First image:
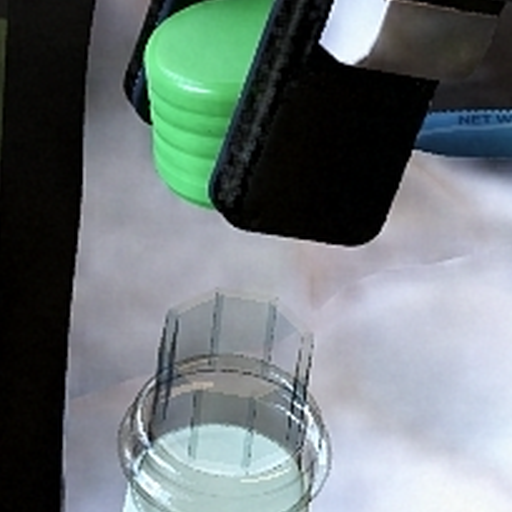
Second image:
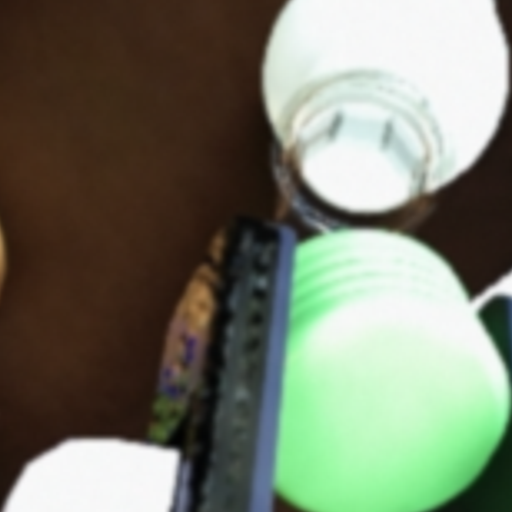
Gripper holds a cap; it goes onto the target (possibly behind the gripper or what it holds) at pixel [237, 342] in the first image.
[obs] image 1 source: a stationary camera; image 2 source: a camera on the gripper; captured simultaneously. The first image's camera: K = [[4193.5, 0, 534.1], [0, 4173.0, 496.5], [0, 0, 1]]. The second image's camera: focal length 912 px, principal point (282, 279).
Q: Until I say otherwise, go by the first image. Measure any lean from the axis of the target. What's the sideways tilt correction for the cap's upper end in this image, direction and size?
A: Right, 10°
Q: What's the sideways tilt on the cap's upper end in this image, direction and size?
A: Left, 10°
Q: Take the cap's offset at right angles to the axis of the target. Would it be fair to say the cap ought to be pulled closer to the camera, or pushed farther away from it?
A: pulled
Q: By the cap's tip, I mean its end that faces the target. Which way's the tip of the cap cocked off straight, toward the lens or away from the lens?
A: Toward
